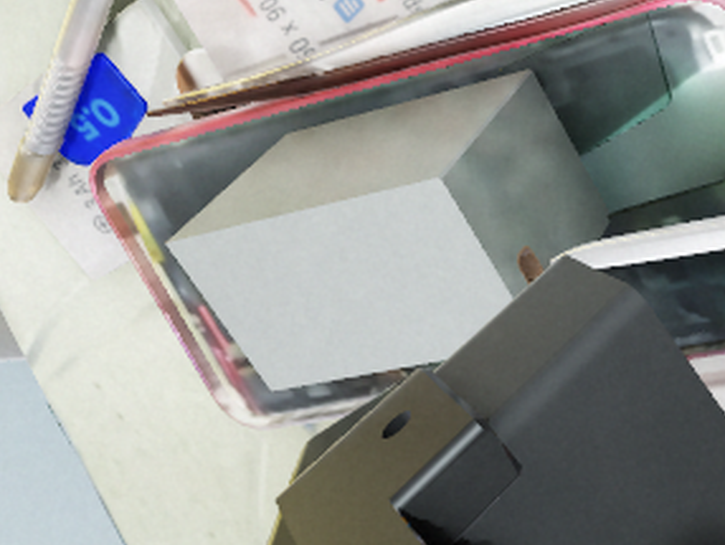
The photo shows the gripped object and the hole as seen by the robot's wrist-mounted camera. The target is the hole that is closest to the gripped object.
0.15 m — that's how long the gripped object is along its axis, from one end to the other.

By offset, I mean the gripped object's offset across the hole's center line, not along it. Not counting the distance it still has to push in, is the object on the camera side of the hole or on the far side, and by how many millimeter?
On the far side, 2.8 mm.
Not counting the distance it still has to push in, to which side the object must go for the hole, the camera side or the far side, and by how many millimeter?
To the camera side, 2.8 mm.
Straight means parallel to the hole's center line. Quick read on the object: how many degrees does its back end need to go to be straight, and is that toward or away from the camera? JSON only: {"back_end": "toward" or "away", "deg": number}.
{"back_end": "away", "deg": 11}
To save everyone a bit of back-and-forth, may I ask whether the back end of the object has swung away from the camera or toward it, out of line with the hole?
Toward
